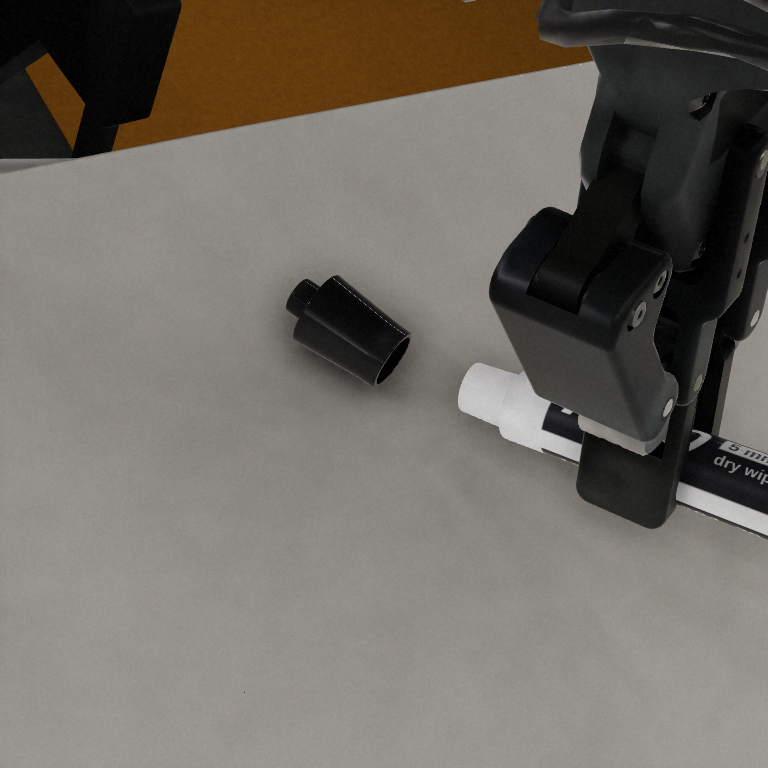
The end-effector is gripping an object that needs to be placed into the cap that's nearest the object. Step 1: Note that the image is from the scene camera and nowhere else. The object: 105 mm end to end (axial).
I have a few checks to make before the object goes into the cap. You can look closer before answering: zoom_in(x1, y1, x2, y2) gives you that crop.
zoom_in(240, 170, 540, 470)
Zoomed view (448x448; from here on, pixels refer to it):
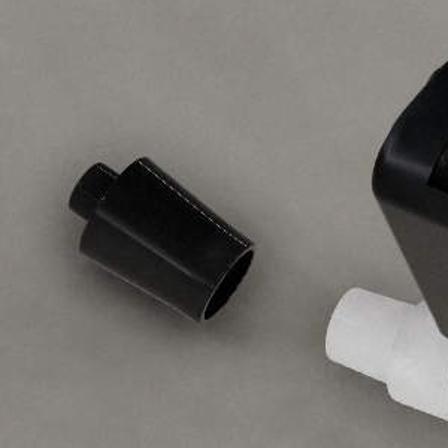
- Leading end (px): [345, 324]
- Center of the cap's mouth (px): [228, 284]
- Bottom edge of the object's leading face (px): [330, 359]
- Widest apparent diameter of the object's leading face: 78 px
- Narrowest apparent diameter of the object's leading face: 30 px
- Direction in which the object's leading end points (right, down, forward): [-0.85, -0.32, 0.42]
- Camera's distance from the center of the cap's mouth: 57.2 cm
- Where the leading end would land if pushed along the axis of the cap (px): [248, 257]
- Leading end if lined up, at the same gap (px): [325, 351]
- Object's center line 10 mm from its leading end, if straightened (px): [397, 359]
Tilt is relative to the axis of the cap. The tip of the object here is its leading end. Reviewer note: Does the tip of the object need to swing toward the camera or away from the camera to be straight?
The tip needs to swing 15° toward the camera.
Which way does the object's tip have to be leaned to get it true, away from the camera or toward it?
Toward
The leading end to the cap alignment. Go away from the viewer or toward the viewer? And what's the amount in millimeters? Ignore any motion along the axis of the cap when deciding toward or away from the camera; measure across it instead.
0.6 mm toward
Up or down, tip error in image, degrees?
Down 13°
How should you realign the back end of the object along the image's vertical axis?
Tilt it down
